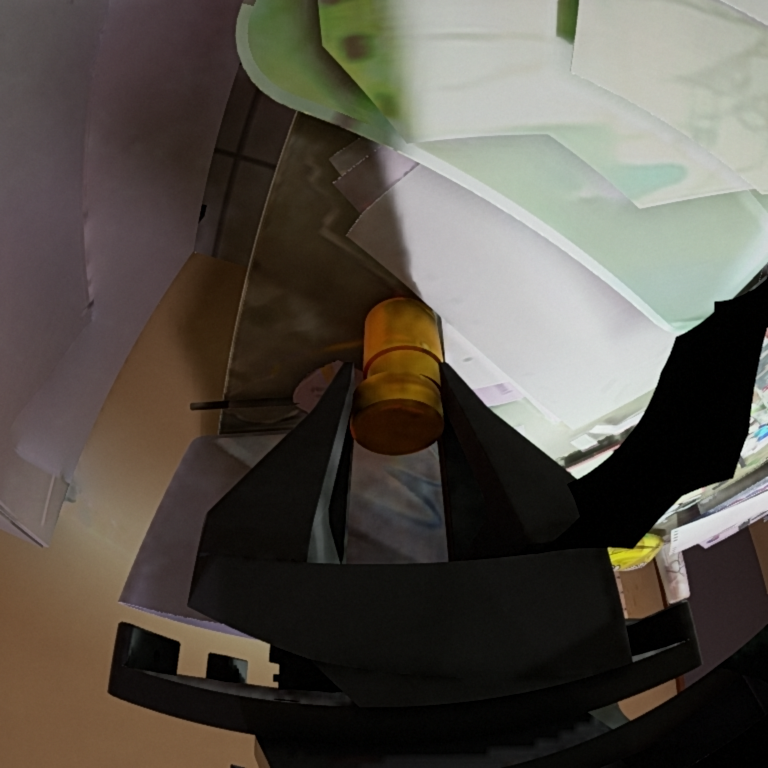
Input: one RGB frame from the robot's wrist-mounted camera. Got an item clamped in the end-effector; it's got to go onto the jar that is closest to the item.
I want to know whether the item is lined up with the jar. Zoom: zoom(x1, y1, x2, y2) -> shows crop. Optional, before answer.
zoom(310, 260, 500, 450)
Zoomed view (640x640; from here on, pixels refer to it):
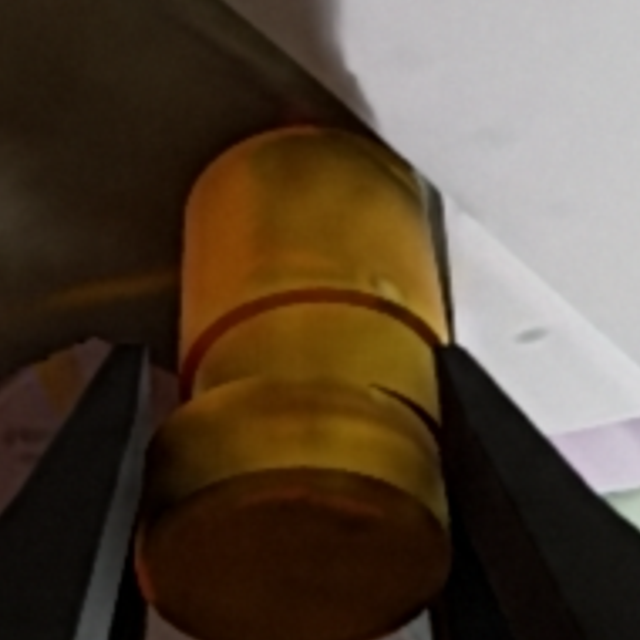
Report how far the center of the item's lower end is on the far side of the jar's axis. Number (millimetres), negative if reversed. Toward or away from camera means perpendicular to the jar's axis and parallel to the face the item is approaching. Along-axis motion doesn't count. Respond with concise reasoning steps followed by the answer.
Leading end at [290, 481], jar at [321, 466]
Gap along the axis ≈ 1.2 mm
Pushed straight on, it lands at [289, 471]
Its miss has a component of 3.3 px further from the camera
Scale that way ≈ 6.53 px/mm
Offset = 3.3 / 6.53 = 0.5 mm
Final answer: 0.5
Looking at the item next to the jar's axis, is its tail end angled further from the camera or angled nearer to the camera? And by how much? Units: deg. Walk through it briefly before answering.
Leading end at [290, 481]
10 mm back along its center line: [294, 565]
If it were straight, that would be at [293, 569]
The difference has a component of 4.1 px nearer to the camera
At about 6.23 px/mm, that's 4.1 / 6.23 = 0.7 mm
Its tail end leans asin(0.7 / 10) = 4° that way, so its leading end points further from the camera
Final answer: Nearer, 4°
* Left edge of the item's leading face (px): [140, 489]
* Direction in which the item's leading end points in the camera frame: [-0.02, -0.71, 0.70]
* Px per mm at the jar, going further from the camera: 6.6
